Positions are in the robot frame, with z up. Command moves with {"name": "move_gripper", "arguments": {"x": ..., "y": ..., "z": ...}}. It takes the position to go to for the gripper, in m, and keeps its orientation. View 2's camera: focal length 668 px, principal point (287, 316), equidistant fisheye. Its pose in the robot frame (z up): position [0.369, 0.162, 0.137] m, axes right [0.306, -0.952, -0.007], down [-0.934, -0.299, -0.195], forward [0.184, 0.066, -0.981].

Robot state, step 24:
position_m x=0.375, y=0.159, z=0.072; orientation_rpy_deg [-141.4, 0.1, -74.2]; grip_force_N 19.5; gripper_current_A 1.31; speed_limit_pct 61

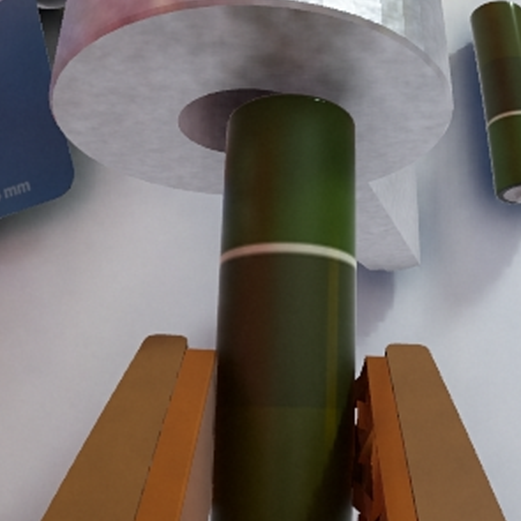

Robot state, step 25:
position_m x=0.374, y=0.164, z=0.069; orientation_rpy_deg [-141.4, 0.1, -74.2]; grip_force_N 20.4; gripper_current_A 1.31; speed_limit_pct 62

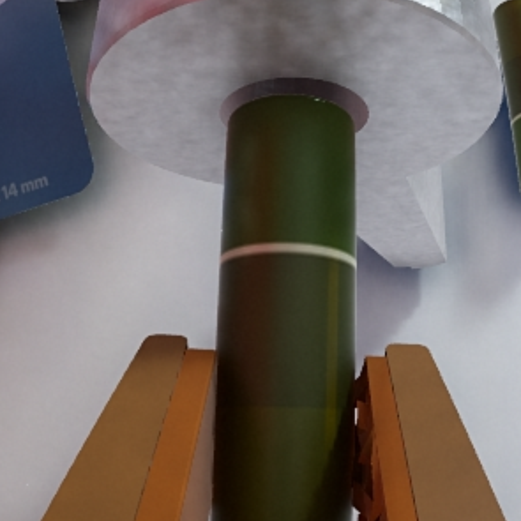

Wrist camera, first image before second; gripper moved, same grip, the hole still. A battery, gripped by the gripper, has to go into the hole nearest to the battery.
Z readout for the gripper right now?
0.069 m
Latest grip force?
20.4 N
